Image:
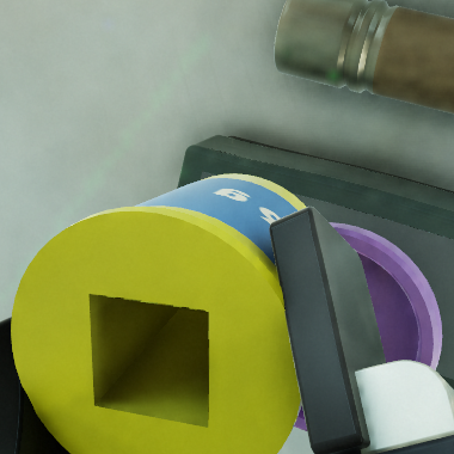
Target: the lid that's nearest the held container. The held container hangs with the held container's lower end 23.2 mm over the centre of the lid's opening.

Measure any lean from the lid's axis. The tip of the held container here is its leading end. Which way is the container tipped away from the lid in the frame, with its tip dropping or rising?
rising

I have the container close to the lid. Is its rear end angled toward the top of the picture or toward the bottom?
Bottom

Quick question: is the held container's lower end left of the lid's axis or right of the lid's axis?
Left

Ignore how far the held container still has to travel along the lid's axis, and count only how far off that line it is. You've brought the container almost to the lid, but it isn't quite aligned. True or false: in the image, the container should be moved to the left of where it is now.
False

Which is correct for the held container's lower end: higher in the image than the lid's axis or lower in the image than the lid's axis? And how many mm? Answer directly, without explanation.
23 mm higher

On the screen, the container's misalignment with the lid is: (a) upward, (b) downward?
(a) upward

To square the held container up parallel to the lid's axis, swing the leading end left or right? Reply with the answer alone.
Right

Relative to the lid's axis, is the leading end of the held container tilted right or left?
Left

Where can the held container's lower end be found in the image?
(240, 263)

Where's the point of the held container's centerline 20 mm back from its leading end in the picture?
(210, 301)

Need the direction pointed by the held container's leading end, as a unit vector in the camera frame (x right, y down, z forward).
[0.32, -0.32, 0.89]

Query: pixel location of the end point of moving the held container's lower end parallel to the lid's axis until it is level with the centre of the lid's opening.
(276, 236)
